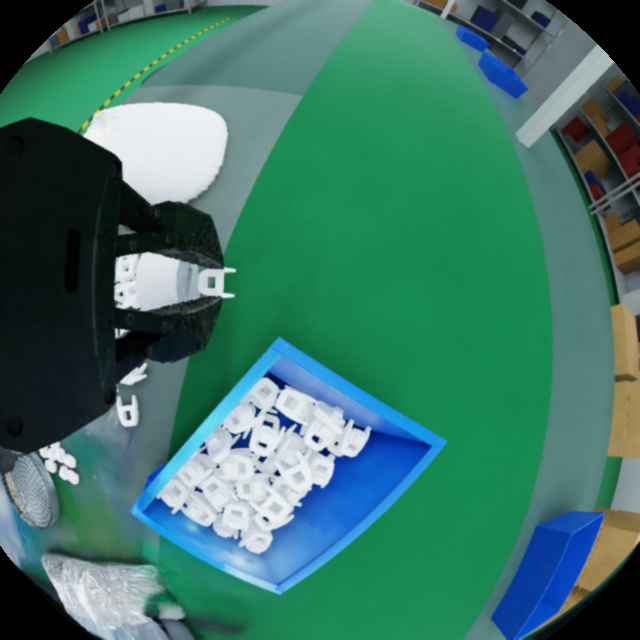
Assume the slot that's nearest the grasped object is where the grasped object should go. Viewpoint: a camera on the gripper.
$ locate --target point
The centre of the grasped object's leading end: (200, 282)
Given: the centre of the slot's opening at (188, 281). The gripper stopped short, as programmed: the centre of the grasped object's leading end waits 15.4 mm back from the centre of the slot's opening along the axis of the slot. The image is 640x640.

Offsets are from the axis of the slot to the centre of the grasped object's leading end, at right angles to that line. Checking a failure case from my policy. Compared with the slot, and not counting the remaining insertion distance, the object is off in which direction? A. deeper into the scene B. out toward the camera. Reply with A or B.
B
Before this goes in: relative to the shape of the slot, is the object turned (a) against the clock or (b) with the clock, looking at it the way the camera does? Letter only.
a
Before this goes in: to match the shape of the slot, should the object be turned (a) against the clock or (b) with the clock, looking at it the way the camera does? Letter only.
b
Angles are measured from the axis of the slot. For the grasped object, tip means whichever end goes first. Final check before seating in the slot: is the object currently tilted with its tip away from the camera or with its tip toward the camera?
It is tilted with its tip 16° away from the camera.
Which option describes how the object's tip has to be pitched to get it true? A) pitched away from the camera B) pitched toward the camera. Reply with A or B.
B
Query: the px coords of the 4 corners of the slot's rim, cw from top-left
(189, 264), (192, 269), (188, 298), (184, 294)
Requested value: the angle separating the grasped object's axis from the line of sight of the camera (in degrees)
57
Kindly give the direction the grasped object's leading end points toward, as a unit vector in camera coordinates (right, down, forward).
[-0.99, -0.07, 0.12]
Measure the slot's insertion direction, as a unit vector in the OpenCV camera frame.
[-0.99, -0.05, -0.16]
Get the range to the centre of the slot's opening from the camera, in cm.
24.0 cm
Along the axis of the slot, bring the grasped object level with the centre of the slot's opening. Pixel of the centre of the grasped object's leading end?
(182, 281)
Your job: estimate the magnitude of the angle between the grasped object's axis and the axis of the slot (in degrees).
16
